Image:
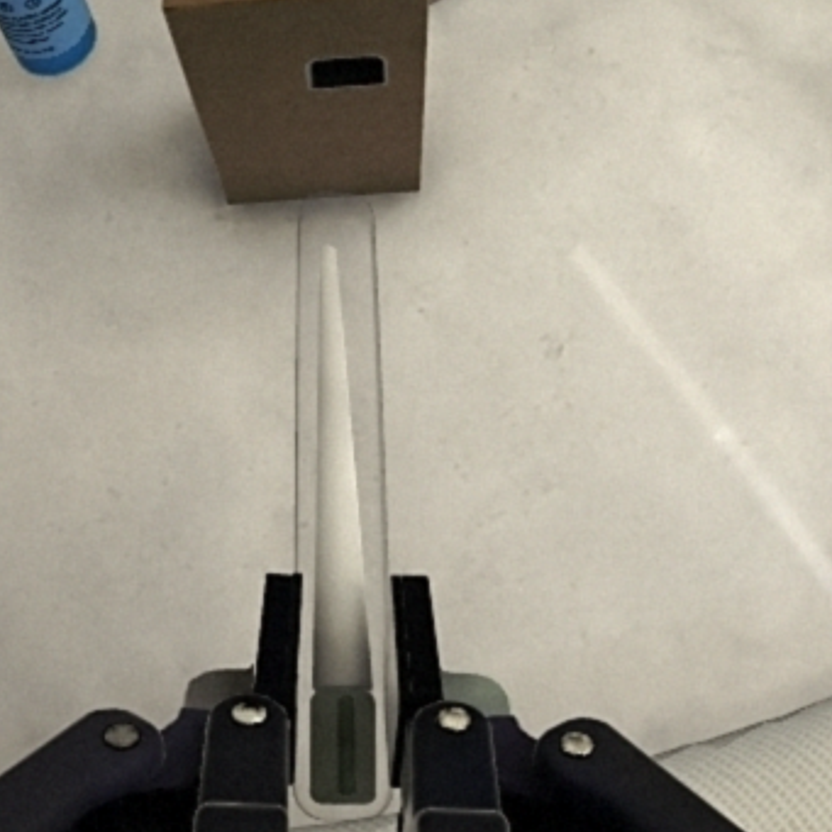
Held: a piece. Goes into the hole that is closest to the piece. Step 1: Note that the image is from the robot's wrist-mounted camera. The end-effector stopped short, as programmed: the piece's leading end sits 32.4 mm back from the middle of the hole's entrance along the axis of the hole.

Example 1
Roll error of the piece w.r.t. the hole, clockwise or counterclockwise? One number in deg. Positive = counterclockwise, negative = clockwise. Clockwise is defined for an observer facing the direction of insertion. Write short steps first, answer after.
Across its leading end, its midline runs from (307, 200) to (362, 203)
Matched to the hole, that would run from (307, 203) to (362, 200)
So it's rolled about 10° clockwise
Answer: -10
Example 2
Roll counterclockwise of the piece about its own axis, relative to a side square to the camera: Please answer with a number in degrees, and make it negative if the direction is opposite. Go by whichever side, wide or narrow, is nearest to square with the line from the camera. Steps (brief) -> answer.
Across its leading end, its midline runs from (307, 200) to (362, 203)
Square to the camera, that would run from (307, 202) to (362, 201)
So it's rolled about 7° clockwise
Answer: -7
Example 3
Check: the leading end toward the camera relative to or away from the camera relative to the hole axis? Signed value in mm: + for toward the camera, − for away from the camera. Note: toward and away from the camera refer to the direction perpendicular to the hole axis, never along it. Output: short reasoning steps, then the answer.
Leading end at (334, 202), hole at (347, 72)
Gap along the axis ≈ 32.4 mm
Pushed straight in, it lands at (328, 91)
Its miss has a component of 17.6 px away from the camera
Scale that way ≈ 2.2 px/mm
Offset = 17.6 / 2.2 = 8.0 mm
Answer: -8.0
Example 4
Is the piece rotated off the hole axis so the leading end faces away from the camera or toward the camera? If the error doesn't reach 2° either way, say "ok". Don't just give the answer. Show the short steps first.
If it were straight, the piece would be seen about 63° from end-on
It's seen about 52° from end-on
Its rear end leans 63 - 52 = 11° toward the camera, so its leading end points away from the camera
Answer: away
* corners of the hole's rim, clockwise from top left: (307, 61), (384, 55), (384, 83), (311, 89)
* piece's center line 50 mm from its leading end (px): (338, 385)
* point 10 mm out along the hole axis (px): (349, 105)
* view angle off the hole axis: 55°
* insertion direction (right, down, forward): [-0.04, -0.92, 0.39]
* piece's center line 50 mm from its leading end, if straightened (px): (346, 400)
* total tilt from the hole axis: 11°
